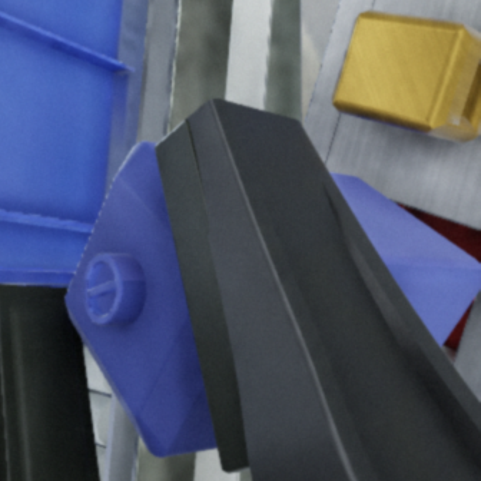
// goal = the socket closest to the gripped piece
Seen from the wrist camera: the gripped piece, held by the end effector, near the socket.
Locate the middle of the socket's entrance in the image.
(373,290)
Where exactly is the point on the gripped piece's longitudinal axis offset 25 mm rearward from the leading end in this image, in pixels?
(298,291)
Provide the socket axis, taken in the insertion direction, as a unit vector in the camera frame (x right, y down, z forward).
[0.70, 0.06, 0.71]
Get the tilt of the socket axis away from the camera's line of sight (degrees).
24
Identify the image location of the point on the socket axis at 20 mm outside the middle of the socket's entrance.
(337,297)
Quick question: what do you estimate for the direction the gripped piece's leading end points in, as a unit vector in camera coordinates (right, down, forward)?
[0.82, 0.12, 0.56]
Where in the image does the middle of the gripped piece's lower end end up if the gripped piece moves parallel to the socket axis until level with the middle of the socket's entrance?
(384,288)
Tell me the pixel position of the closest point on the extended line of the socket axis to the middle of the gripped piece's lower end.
(356,294)
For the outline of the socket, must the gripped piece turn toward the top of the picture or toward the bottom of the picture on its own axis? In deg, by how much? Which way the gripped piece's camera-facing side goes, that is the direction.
14 degrees up
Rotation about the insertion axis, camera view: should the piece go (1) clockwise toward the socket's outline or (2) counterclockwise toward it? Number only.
2
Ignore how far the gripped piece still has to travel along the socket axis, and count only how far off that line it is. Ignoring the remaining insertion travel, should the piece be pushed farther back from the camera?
Yes.
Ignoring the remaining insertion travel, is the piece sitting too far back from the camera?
No.
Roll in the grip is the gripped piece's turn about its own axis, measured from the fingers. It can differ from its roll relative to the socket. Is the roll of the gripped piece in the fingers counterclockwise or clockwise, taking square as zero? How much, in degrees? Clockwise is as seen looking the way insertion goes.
32 degrees counterclockwise
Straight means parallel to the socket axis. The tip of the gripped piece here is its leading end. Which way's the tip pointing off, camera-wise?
Toward the camera.
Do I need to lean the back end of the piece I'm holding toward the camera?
Yes.
